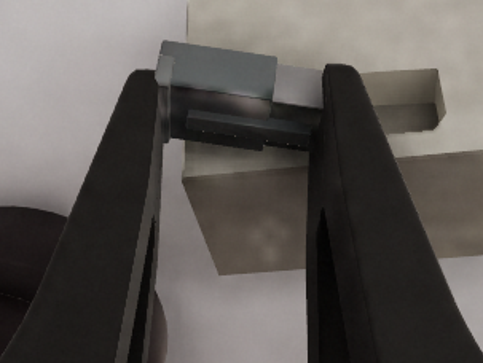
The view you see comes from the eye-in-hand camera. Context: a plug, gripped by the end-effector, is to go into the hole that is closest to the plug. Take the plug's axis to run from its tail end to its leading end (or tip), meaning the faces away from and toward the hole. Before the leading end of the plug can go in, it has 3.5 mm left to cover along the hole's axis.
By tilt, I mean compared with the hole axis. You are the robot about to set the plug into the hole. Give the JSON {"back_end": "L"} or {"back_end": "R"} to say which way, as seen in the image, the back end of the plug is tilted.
{"back_end": "R"}

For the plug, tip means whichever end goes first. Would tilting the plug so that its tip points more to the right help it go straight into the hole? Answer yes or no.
yes

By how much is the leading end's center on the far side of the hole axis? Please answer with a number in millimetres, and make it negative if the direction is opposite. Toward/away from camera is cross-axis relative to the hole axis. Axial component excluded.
-3.6

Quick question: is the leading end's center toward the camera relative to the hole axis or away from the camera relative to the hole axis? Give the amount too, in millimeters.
toward, 3.6 mm

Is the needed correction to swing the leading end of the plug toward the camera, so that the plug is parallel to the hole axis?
yes

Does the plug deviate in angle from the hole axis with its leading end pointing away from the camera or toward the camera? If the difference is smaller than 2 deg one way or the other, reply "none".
away

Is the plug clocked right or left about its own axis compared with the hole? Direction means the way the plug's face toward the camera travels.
left

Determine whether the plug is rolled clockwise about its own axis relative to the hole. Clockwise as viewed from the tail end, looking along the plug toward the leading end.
yes

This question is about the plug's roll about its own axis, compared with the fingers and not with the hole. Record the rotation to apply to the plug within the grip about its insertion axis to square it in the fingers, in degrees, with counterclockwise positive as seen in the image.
+7°

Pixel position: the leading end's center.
(237, 131)

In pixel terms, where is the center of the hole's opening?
(352, 105)

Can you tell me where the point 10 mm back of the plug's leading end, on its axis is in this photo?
(243, 85)

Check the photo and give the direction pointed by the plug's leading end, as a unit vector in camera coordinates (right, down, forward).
[-0.06, 0.53, 0.85]

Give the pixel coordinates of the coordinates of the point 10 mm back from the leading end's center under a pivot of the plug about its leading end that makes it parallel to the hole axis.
(223, 80)

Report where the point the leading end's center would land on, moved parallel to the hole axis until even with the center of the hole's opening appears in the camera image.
(241, 147)

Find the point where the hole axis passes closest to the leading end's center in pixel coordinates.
(351, 88)

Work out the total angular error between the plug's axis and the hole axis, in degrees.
13 deg
